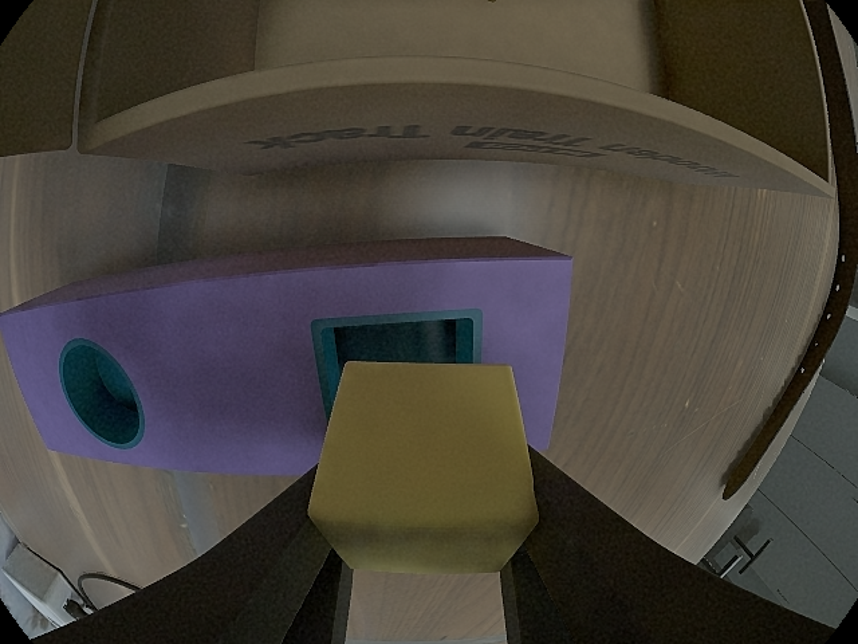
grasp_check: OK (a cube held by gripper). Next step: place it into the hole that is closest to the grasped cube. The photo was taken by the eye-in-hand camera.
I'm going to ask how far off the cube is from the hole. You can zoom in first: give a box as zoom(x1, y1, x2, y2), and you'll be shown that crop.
zoom(230, 300, 570, 640)
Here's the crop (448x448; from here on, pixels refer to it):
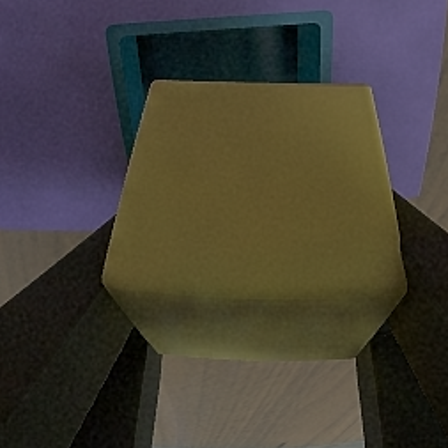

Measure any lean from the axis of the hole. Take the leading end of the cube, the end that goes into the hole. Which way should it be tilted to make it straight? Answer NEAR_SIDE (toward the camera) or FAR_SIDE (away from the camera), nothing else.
FAR_SIDE

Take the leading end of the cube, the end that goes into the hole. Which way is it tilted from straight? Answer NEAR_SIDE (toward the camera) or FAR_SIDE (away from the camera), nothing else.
NEAR_SIDE

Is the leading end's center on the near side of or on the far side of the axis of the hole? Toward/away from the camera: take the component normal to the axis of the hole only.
Far side

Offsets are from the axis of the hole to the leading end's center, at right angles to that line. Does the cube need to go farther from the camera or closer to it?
Closer to the camera, by 0.7 mm.

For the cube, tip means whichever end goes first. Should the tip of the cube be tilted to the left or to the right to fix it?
The tip should be tilted to the left.

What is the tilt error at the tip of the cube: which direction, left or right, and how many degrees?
Right, 11°

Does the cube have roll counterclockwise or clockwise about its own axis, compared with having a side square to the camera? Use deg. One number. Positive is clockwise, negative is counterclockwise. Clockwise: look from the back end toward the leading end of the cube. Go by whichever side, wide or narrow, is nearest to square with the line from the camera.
-1

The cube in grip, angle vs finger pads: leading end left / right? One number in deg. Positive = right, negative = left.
1

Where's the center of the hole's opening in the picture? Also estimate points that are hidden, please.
(226, 119)

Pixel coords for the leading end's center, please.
(260, 149)

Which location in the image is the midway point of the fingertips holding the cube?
(257, 227)

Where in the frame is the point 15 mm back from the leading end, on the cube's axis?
(257, 250)

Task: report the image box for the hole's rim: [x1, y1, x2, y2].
[118, 22, 321, 198]

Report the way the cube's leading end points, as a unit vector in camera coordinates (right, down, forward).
[0.02, -0.60, 0.80]

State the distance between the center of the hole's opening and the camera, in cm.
6.9 cm

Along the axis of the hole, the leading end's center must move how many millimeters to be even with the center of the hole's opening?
8.3 mm

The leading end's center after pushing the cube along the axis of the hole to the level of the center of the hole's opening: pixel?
(253, 118)

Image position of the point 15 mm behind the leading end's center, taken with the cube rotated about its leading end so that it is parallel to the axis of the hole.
(279, 225)

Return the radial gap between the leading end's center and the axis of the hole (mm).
4.0
